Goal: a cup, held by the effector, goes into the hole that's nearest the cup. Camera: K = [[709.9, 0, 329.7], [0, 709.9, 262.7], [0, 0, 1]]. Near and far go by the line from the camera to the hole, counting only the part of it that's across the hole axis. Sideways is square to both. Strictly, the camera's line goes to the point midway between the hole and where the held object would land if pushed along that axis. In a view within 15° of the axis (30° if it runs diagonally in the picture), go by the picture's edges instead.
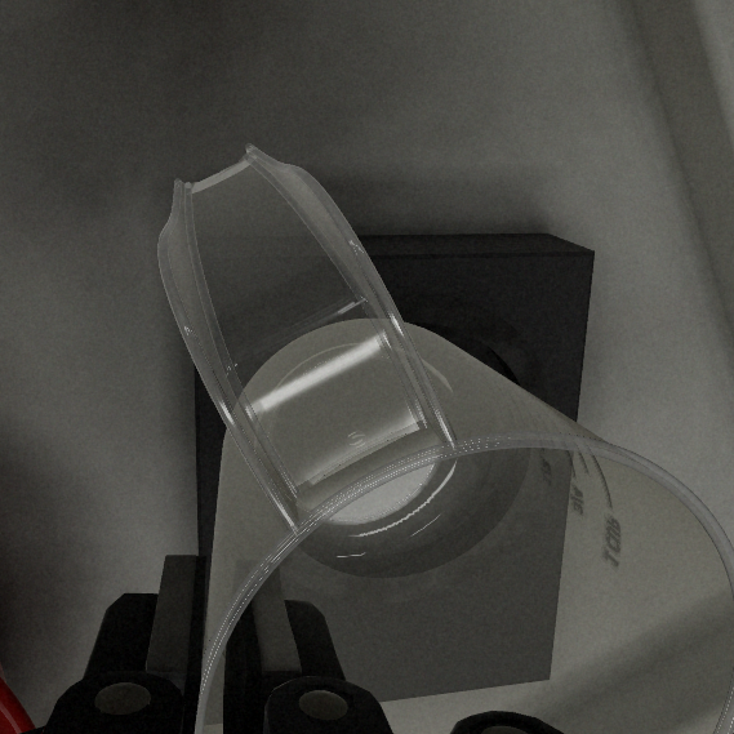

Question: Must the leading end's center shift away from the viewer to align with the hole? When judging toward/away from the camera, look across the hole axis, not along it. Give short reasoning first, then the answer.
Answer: Leading end at [356, 437], hole at [401, 455]
Gap along the axis ≈ 2.3 mm
Pushed straight in, it lands at [354, 433]
Its miss has a component of 42.0 px toward the viewer
Scale that way ≈ 3.42 px/mm
Offset = 42.0 / 3.42 = 12.3 mm
So: yes
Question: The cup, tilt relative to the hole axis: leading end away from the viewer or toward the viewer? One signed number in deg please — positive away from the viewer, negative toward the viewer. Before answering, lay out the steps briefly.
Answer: If it were straight, the cup would be seen about 29° from end-on
It's seen about 29° from end-on
Its rear end leans 29 - 29 = 0°
So: 0
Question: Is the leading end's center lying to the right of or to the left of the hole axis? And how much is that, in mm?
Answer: left, 8.3 mm
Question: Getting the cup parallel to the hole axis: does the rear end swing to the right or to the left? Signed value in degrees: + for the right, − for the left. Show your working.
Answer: Leading end at [356, 437]
50 mm back along its center line: [414, 556]
If it were straight, that would be at [413, 559]
The difference has a component of 2.8 px to the right
At about 5.39 px/mm, that's 2.8 / 5.39 = 0.5 mm
Its rear end leans asin(0.5 / 50) = 1° that way, so its leading end points to the left
So: -1
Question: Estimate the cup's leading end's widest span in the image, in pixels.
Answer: 224 px
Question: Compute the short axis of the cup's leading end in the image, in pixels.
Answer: 200 px
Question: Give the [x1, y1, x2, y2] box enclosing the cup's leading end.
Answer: [244, 330, 461, 538]
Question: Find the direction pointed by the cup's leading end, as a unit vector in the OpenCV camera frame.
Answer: [-0.18, -0.21, 0.96]
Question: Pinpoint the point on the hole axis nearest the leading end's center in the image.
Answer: [404, 459]
